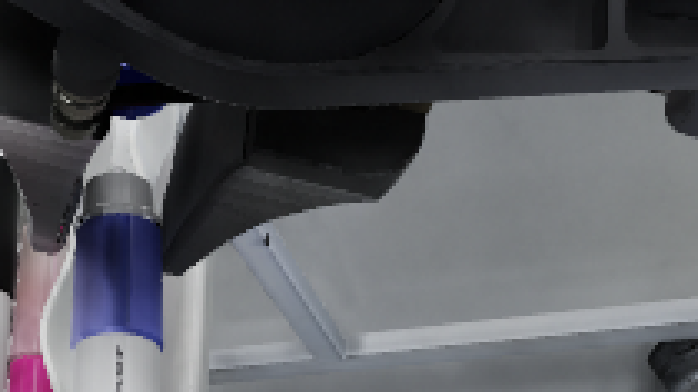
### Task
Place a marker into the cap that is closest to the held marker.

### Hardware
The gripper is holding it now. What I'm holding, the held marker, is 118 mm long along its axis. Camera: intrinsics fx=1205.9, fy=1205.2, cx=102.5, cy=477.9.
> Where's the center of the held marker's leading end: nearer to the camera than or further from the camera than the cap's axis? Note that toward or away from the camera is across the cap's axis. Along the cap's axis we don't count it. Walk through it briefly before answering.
Leading end at (118, 168), cap at (128, 93)
Gap along the axis ≈ 22.0 mm
Pushed straight in, it lands at (128, 82)
Its miss has a component of 10.9 px nearer to the camera
Scale that way ≈ 3.48 px/mm
Offset = 10.9 / 3.48 = 3.1 mm
Answer: Nearer
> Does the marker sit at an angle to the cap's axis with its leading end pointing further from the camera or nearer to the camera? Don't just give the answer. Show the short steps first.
If it were straight, the marker would be seen about 51° from end-on
It's seen about 58° from end-on
Its tail end leans 58 - 51 = 7° further from the camera, so its leading end points nearer to the camera
Answer: Nearer
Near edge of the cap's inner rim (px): (131, 67)
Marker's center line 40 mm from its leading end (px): (115, 356)
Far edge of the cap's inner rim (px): (125, 118)
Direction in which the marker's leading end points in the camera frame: [0.02, -0.95, 0.30]
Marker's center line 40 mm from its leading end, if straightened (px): (98, 343)
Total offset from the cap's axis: 3.1 mm
